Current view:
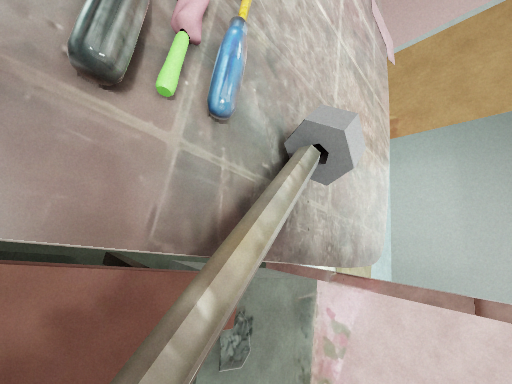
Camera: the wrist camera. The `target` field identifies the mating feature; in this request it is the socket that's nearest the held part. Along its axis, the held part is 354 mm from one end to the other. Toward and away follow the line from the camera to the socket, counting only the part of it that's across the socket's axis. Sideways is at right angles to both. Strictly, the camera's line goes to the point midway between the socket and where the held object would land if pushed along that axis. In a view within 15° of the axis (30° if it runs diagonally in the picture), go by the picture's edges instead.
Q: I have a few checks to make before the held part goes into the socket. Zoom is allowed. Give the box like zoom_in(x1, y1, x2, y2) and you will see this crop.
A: zoom_in(250, 100, 360, 210)
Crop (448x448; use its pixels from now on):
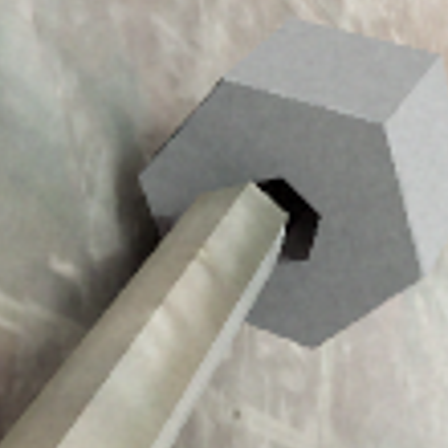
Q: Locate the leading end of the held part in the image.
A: [241, 223]
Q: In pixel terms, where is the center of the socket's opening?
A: [270, 223]
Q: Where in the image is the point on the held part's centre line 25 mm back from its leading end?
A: [206, 276]
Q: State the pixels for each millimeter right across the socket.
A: 4.5
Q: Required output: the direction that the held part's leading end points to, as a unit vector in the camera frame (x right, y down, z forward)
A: [0.46, -0.54, 0.71]
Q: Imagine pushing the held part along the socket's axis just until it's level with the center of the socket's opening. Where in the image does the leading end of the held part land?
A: [255, 207]
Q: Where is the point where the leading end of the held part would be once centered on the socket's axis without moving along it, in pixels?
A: [257, 239]
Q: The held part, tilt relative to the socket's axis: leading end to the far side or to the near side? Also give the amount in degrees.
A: far side, 7°
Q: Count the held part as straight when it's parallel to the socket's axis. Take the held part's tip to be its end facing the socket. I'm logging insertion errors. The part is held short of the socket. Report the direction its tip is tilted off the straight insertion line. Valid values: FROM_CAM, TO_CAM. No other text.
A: FROM_CAM
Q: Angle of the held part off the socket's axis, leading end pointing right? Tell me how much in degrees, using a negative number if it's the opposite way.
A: -4
